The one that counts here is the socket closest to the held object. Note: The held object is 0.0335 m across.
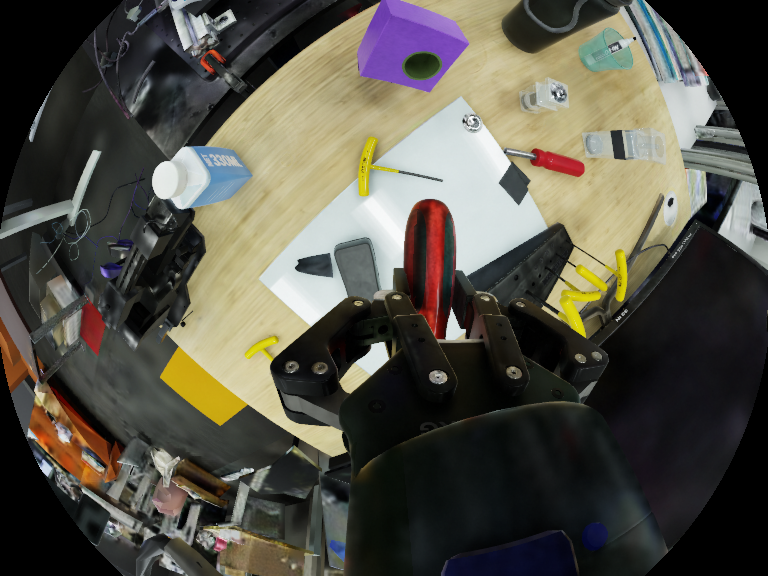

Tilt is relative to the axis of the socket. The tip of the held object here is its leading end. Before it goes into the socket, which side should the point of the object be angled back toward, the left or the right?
It should be angled back toward the left.
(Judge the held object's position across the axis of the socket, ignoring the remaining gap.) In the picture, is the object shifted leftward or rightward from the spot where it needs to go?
It's shifted leftward.
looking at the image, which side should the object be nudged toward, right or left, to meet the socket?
right
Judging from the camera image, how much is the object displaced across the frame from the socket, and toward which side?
21.4 mm toward the left
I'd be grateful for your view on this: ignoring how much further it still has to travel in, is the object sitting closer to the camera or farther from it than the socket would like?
closer
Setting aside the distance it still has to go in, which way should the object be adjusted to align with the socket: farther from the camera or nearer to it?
Farther
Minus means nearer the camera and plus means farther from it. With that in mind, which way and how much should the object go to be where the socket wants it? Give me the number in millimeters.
+21.5 mm
